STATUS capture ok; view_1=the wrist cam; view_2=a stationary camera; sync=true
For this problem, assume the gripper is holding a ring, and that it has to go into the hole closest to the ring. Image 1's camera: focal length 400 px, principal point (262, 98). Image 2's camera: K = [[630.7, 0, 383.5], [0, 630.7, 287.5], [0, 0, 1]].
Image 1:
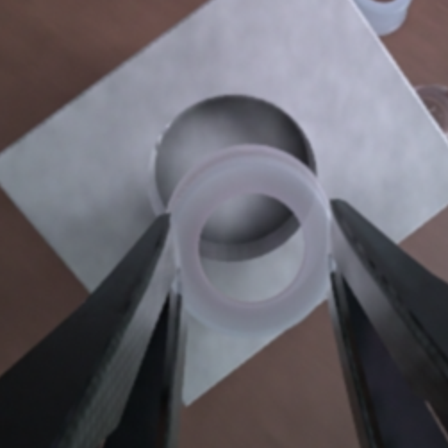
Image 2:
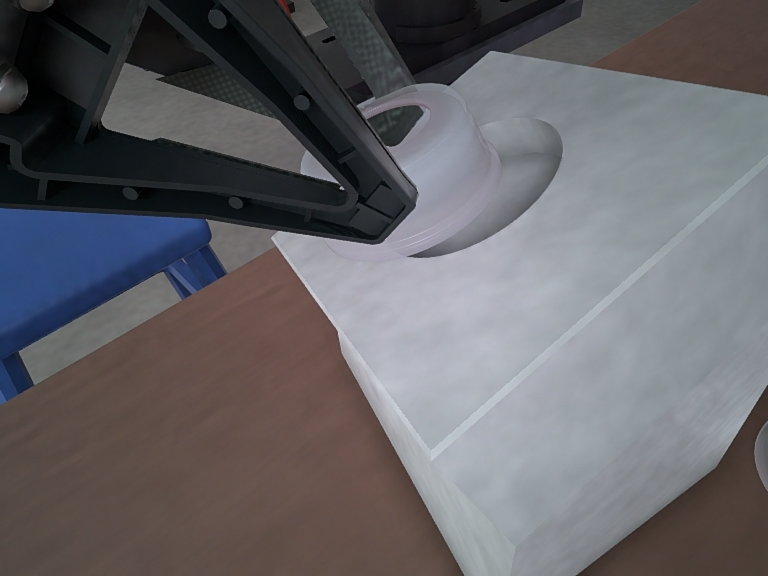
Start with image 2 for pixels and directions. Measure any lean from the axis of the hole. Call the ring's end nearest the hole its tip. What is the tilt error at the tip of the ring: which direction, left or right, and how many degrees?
Left, 8°
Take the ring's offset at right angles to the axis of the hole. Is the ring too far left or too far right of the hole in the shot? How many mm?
Left, 13 mm
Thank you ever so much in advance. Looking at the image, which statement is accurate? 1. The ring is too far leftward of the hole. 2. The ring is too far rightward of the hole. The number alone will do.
1
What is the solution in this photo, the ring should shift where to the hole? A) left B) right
B
